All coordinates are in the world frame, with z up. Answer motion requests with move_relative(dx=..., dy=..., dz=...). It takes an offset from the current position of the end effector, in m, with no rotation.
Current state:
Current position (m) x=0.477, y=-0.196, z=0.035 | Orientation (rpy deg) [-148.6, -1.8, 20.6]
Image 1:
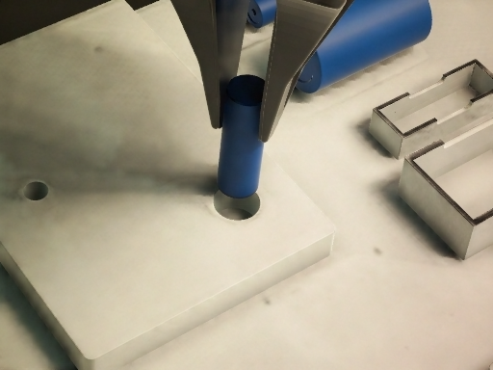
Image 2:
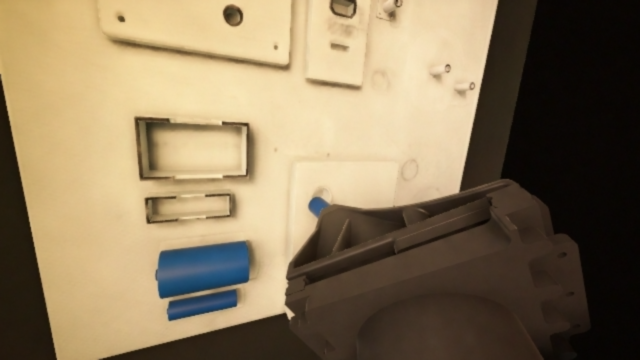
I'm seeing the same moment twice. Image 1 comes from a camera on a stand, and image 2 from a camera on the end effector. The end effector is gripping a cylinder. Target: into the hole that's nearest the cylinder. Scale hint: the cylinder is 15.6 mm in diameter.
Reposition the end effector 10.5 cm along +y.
move_relative(dx=0.000, dy=0.105, dz=0.000)
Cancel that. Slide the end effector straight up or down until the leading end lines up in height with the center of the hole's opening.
move_relative(dx=0.000, dy=0.000, dz=-0.002)
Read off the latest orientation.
[-148.6, -1.8, 20.6]
